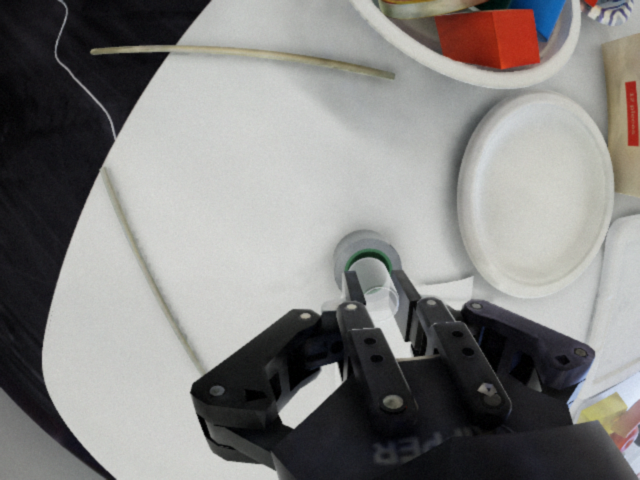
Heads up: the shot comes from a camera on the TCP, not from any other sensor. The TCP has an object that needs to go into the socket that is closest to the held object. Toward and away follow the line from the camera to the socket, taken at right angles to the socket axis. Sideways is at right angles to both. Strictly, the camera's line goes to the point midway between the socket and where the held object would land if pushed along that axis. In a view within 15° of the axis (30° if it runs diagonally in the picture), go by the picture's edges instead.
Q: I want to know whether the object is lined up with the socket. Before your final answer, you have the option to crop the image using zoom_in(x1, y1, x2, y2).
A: zoom_in(320, 230, 420, 330)
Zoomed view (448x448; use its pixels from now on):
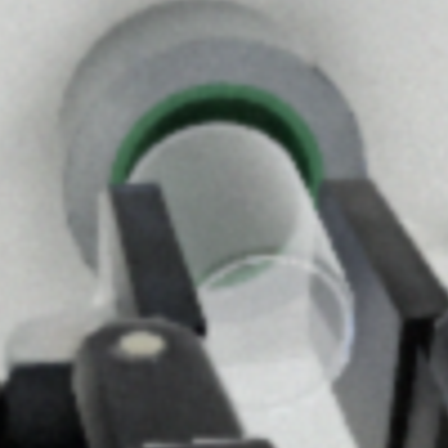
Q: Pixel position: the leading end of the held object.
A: (213, 211)
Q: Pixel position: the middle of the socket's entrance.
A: (218, 188)
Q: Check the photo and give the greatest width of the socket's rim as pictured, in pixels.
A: 190 px
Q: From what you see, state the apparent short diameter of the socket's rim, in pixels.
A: 176 px
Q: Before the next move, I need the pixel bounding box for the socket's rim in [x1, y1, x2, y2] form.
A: [123, 96, 311, 275]
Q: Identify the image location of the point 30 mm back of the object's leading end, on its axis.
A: (257, 318)
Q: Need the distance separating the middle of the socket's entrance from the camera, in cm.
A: 19.4 cm
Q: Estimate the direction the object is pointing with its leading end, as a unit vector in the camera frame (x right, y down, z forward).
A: [-0.03, -0.29, 0.96]
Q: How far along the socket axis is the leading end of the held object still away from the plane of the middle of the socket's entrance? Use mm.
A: 7.3 mm
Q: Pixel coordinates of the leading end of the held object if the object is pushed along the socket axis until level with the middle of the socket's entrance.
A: (205, 191)
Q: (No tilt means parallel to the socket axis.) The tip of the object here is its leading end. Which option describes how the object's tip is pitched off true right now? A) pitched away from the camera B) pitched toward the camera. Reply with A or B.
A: B
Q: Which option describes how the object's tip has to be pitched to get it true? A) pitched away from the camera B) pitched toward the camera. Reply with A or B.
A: A
